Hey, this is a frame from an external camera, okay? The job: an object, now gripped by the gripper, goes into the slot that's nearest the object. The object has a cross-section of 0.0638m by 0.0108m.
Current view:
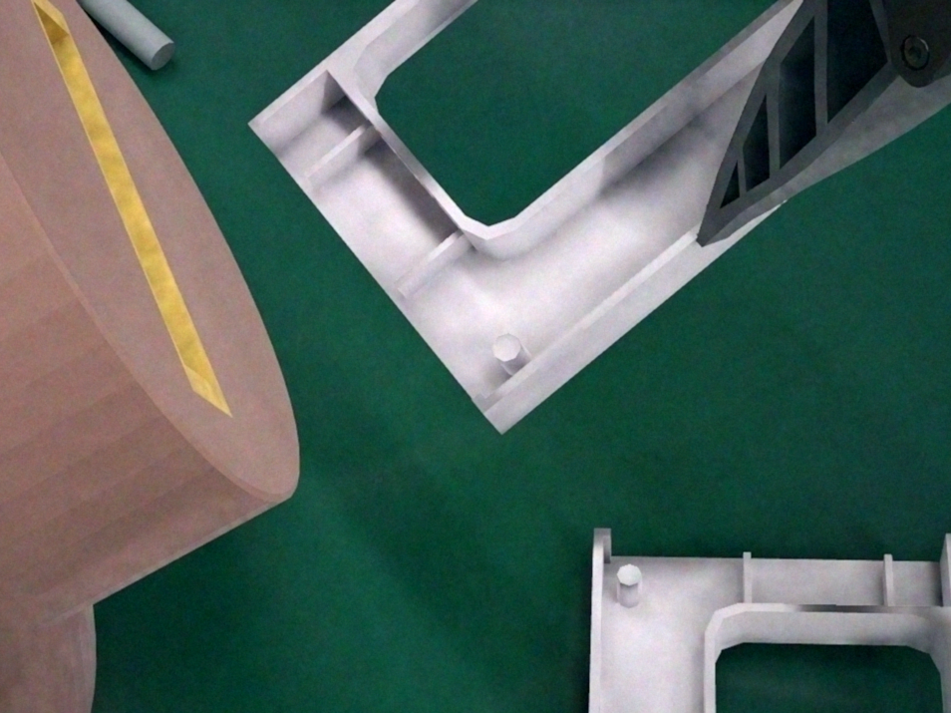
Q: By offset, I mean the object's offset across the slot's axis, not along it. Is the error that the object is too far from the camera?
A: Yes
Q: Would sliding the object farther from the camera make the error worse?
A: Yes
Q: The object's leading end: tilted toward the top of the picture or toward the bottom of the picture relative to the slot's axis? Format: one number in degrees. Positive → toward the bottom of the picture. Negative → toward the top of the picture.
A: 10.2
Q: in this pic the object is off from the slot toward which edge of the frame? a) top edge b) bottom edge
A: b
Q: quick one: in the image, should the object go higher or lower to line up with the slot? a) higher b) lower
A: a
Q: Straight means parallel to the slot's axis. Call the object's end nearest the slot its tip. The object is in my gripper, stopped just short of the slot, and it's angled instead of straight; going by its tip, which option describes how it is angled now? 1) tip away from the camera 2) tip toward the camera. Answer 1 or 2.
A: 2
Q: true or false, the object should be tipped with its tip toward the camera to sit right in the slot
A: false
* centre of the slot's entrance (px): (123, 190)
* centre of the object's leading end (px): (371, 275)
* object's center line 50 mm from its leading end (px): (623, 67)
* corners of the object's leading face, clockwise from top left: (247, 123), (271, 150), (501, 434), (483, 413)
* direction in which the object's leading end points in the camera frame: [-0.77, 0.64, 0.02]
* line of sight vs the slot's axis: 77.3 degrees
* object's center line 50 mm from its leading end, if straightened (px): (659, 115)
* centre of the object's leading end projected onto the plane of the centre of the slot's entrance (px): (244, 346)
